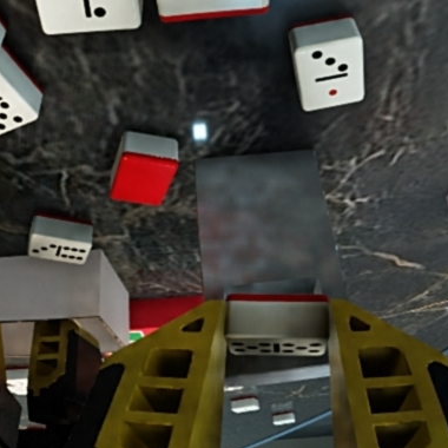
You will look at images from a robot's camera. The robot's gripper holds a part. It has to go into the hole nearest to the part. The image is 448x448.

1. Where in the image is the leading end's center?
[277, 335]

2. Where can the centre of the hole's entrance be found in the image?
[275, 304]

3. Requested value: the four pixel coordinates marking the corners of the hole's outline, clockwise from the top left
[223, 286], [318, 276], [327, 322], [228, 334]

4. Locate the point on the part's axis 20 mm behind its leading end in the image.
[276, 317]

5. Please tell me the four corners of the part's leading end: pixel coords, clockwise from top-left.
[232, 314], [323, 315], [324, 356], [230, 355]

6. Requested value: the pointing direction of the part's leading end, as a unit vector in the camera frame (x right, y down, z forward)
[0.04, 0.58, 0.82]

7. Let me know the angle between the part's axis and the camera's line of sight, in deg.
15 deg

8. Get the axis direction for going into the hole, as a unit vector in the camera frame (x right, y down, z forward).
[-0.03, 0.63, 0.78]

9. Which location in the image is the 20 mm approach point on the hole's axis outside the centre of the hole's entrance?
[278, 280]

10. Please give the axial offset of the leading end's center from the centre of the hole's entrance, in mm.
10 mm

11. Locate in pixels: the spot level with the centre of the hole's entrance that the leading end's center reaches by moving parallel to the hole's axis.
[275, 345]

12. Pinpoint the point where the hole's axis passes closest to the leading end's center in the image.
[276, 293]

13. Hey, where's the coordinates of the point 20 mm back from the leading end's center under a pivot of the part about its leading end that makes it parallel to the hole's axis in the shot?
[281, 312]

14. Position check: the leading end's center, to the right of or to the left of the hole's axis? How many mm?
right, 2 mm

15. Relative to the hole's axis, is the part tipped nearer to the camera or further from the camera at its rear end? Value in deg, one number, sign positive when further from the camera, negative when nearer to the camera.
-4

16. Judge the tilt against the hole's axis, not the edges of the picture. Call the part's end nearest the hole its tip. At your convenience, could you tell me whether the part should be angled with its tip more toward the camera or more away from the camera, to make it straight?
Toward

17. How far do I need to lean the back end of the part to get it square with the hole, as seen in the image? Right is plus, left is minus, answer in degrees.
3°

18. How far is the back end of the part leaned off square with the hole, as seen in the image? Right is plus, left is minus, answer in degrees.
-3°

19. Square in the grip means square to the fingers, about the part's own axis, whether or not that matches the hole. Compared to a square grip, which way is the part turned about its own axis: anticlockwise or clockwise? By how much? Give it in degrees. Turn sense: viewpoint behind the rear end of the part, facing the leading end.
clockwise, 1 deg

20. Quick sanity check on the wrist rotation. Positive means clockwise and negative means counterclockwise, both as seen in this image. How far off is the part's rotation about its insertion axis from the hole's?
9°

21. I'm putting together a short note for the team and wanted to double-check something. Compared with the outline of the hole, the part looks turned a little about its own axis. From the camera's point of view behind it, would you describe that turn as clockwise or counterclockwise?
Clockwise

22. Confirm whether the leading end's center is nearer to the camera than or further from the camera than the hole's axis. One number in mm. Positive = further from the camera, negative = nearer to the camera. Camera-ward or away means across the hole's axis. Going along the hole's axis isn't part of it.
-15

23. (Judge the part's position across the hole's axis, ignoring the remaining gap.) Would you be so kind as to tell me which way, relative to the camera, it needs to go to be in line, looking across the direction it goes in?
Away from the camera
